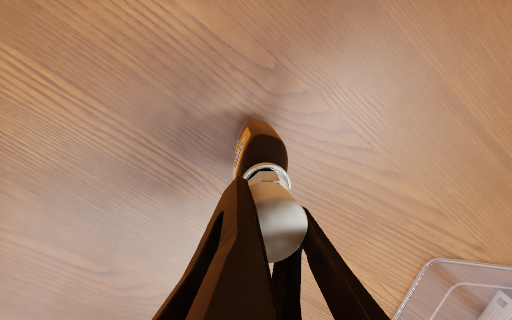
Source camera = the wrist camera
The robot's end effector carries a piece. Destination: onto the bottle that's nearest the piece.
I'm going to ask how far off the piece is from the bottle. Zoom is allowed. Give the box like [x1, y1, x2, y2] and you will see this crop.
[190, 150, 320, 280]
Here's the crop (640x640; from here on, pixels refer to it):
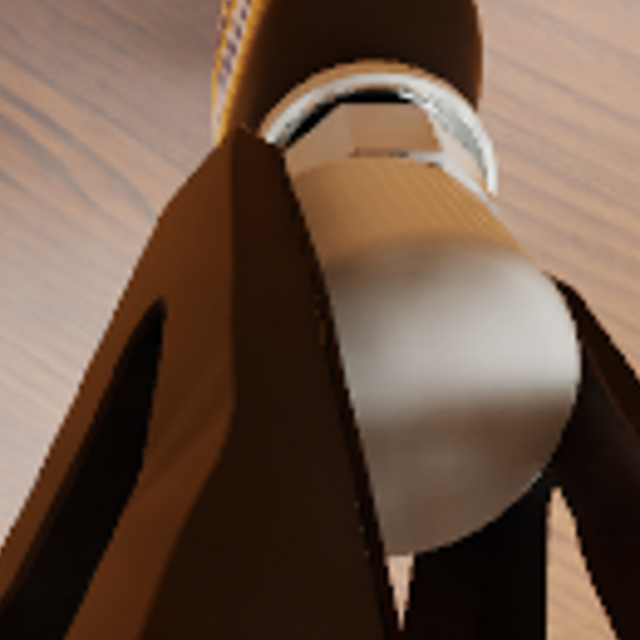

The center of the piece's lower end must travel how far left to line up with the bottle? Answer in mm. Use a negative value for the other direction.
-4.7

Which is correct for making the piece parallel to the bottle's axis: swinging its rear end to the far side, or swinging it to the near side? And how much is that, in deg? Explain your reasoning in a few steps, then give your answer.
If it were straight, the piece would be seen about 34° from end-on
It's seen about 32° from end-on
Its rear end leans 34 - 32 = 2° to the near side, so its leading end points to the far side
Answer: Far side, 2 deg

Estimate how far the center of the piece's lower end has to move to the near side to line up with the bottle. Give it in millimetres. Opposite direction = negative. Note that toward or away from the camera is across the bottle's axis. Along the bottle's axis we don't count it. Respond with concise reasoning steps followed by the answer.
Leading end at (358, 309), bottle at (391, 246)
Gap along the axis ≈ 18.8 mm
Pushed straight on, it lands at (335, 210)
Its miss has a component of 50.1 px to the near side
Scale that way ≈ 8.22 px/mm
Offset = 50.1 / 8.22 = 6.1 mm
Answer: -6.1

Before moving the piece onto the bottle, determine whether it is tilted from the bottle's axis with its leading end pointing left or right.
Left

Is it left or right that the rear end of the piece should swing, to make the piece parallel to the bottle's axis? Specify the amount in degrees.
Left, 9 deg
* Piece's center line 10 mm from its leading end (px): (391, 367)
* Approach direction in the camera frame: [-0.10, -0.34, 0.93]
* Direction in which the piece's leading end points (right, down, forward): [-0.24, -0.26, 0.93]
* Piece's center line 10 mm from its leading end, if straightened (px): (374, 377)
